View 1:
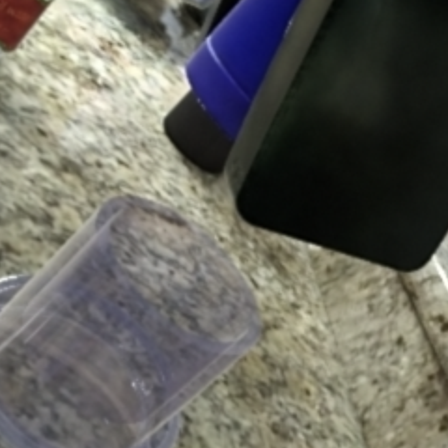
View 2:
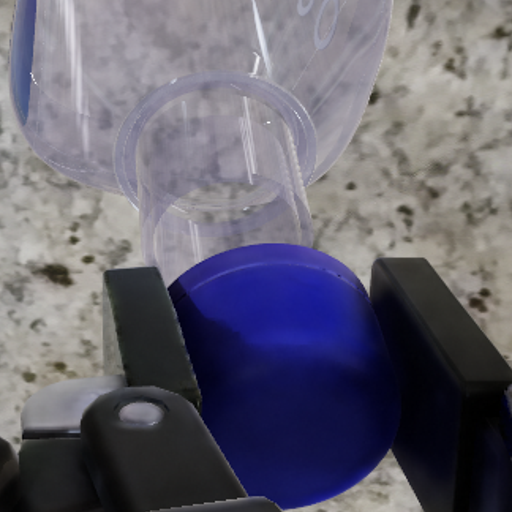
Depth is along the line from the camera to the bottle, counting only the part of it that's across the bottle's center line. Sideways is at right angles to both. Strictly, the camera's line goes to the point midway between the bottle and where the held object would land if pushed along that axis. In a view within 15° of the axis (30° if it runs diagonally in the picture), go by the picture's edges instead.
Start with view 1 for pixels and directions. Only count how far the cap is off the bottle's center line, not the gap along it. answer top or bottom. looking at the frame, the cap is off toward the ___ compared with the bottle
top

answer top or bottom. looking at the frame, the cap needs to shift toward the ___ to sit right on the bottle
bottom

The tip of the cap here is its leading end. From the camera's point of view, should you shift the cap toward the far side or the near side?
The near side

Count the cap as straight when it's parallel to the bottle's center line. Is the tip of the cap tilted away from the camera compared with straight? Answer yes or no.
no

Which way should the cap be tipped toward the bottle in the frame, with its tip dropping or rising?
rising
